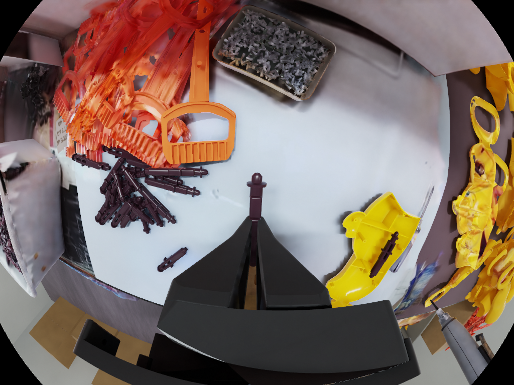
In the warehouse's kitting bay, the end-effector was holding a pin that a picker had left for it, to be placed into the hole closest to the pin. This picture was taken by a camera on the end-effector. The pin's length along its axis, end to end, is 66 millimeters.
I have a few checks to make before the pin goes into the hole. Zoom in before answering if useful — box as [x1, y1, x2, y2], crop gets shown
[210, 210, 310, 310]
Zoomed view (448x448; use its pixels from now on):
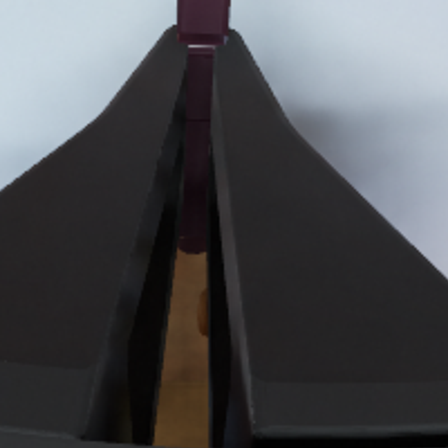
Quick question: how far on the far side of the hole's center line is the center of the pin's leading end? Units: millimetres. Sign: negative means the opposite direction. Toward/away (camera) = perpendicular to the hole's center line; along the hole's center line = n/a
0.3
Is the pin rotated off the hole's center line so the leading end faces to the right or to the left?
left
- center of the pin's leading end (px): x=193, y=244
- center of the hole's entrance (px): x=227, y=311
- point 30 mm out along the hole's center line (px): x=218, y=166
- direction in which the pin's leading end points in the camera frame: [-0.04, 0.94, 0.33]
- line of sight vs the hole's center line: 46.7°
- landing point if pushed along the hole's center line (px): x=199, y=312
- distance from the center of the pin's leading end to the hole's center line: 4.7 mm
